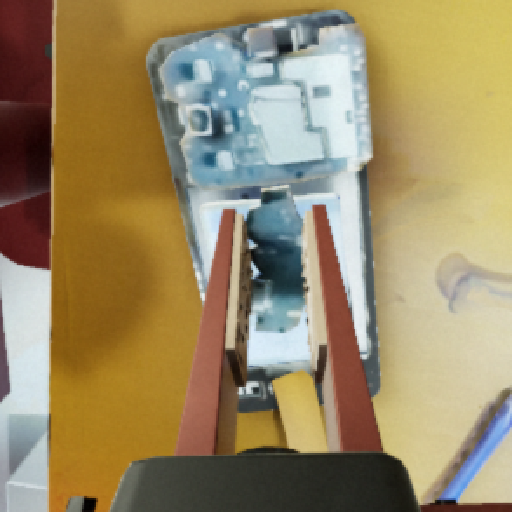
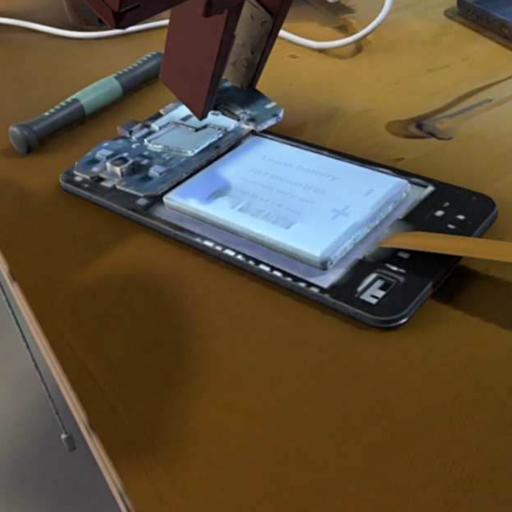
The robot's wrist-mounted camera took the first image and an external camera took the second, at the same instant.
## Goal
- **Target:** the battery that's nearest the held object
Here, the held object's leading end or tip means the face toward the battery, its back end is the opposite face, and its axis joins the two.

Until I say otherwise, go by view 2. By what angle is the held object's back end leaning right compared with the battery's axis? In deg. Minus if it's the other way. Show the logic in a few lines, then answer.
Leading end at (230, 102)
10 mm back along its center line: (227, 77)
If it were straight, that would be at (226, 77)
The difference has a component of 0.5 px right
At about 2.78 px/mm, that's 0.5 / 2.78 = 0.2 mm
Its back end leans asin(0.2 / 10) = 1° that way, so its leading end points left
Answer: +1
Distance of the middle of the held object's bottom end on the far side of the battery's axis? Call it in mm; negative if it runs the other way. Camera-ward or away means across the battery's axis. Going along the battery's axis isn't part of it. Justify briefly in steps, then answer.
View 2: leading end at (230, 102), battery at (282, 189)
View 1: leading end at (280, 262), battery at (281, 286)
Let g be the gap along the axis, d the offset away from view 2's camera, and s the offset to the right in view 2
s ≈ -14.8 mm
In view 2 it looks 33.8 mm out along the axis: 0.83 g + 0.56 d + 0.02 s = 33.8
In view 1 it looks -7.5 mm out along the axis: 0.44 g - 0.69 d + 0.57 s = -7.5
Solving: g = 29.4 mm, d = 17.4 mm
Answer: +17.4
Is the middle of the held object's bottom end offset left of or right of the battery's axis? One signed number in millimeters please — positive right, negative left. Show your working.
Leading end at (230, 102), battery at (282, 189)
Gap along the axis ≈ 29.4 mm
Pushed straight on, it lands at (240, 169)
Its miss has a component of 39.0 px left
Scale that way ≈ 2.64 px/mm
Offset = 39.0 / 2.64 = 14.8 mm
Answer: -14.8
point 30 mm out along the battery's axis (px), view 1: (281, 326)
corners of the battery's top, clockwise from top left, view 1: (196, 206), (339, 185), (355, 356), (233, 370)
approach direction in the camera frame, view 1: [0.01, -0.33, 0.94]
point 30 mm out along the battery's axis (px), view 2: (274, 117)
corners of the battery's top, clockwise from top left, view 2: (159, 197), (249, 132), (412, 180), (326, 263)
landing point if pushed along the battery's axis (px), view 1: (280, 233)
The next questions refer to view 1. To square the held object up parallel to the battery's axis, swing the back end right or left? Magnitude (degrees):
0°
